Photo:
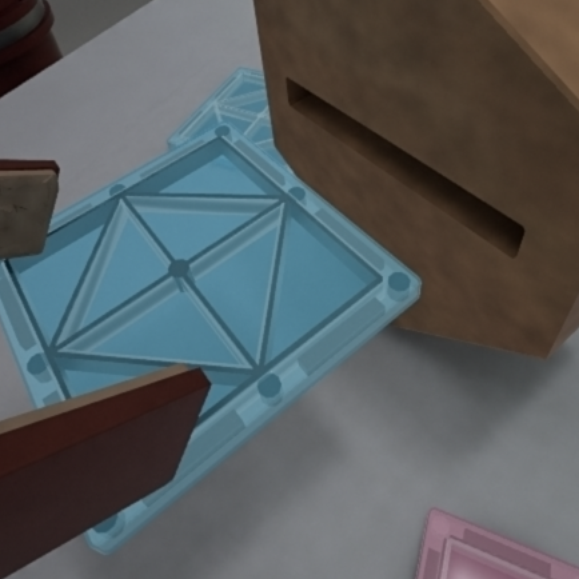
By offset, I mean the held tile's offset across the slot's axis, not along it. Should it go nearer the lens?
Yes
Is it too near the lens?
No
